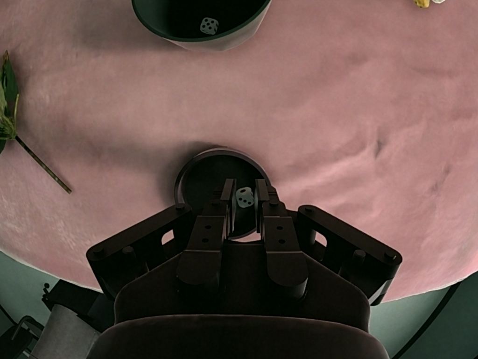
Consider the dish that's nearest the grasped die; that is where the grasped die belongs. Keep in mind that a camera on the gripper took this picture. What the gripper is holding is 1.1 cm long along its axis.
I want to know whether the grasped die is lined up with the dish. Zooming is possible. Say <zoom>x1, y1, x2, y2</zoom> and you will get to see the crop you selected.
<zoom>130, 70, 390, 330</zoom>
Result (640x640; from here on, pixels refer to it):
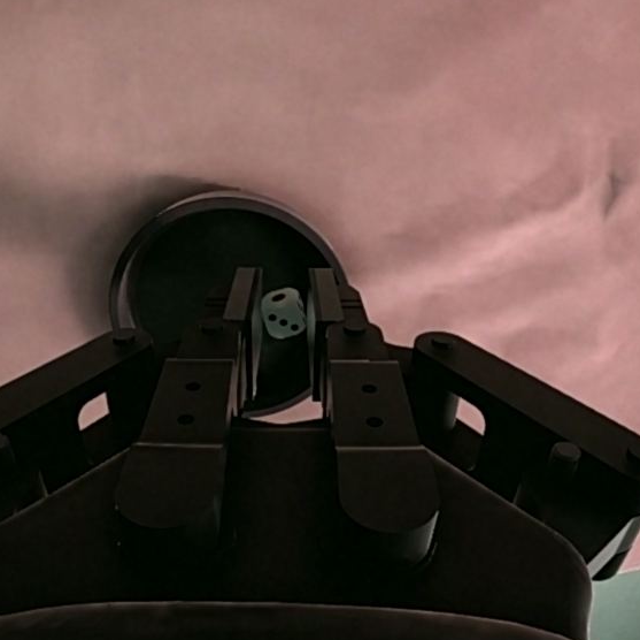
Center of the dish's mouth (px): [228, 319]
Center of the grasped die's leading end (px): [284, 303]
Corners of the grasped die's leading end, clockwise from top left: [262, 293], [296, 284], [306, 314], [273, 322]
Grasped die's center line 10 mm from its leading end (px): [283, 321]
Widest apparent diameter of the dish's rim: 226 px
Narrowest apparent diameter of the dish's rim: 201 px
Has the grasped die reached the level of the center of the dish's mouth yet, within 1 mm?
No
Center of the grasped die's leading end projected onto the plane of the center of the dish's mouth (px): [285, 286]
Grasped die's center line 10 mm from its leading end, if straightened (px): [283, 318]
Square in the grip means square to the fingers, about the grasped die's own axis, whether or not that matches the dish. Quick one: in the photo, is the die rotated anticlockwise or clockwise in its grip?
It's rotated anticlockwise in its grip.
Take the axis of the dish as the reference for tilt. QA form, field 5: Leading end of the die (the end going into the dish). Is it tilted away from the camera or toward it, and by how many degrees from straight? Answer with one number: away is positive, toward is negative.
-5°
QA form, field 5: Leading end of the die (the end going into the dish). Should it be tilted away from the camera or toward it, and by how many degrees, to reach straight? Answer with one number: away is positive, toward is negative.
5°
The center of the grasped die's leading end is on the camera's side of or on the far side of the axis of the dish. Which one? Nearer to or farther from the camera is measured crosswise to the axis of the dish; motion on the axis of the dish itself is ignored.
Camera's side
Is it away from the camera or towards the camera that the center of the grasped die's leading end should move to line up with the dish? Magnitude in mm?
Away, 15 mm
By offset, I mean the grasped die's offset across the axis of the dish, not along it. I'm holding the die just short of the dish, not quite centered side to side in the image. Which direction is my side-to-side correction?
Leftward.
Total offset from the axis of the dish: 22 mm
